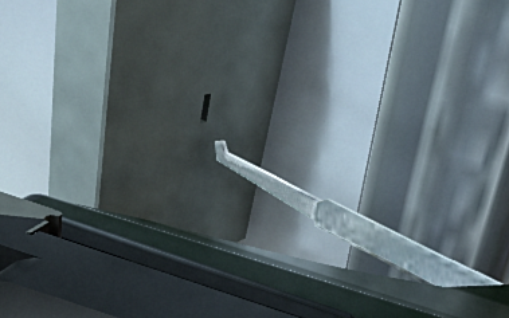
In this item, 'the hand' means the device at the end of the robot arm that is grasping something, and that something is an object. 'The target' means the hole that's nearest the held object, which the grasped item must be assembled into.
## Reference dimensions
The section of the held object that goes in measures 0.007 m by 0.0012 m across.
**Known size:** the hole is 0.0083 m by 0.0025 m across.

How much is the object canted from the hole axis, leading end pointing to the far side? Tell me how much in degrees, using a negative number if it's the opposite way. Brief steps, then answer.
If it were straight, the object would be seen about 56° from end-on
It's seen about 56° from end-on
Its tail end leans 56 - 56 = 0°
Answer: 0

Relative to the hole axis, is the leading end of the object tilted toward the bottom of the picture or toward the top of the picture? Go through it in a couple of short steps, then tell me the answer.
Leading end at (215, 148)
50 mm back along its center line: (364, 225)
If it were straight, that would be at (360, 230)
The difference has a component of 5.9 px toward the top of the picture
At about 3.7 px/mm, that's 5.9 / 3.7 = 1.6 mm
Its tail end leans asin(1.6 / 50) = 2° that way, so its leading end points toward the bottom of the picture
Answer: Down

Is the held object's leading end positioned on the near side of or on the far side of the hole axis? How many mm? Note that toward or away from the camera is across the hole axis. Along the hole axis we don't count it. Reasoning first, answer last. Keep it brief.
Leading end at (215, 148), hole at (205, 108)
Gap along the axis ≈ 2.3 mm
Pushed straight in, it lands at (208, 144)
Its miss has a component of 19.8 px to the far side
Scale that way ≈ 2.32 px/mm
Offset = 19.8 / 2.32 = 8.5 mm
Answer: 8.5 mm to the far side

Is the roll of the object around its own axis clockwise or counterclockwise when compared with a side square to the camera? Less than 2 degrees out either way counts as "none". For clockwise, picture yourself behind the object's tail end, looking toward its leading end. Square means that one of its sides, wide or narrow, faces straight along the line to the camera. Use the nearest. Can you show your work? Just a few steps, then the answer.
Across its leading end, its midline runs from (213, 157) to (216, 138)
Square to the camera, that would run from (210, 157) to (219, 138)
So it's rolled about 28° counterclockwise
Answer: Counterclockwise

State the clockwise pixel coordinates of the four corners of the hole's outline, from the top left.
(204, 94), (211, 93), (206, 122), (199, 123)

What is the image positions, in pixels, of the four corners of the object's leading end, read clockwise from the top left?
(215, 138), (217, 138), (215, 157), (212, 158)

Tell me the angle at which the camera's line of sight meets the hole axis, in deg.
54
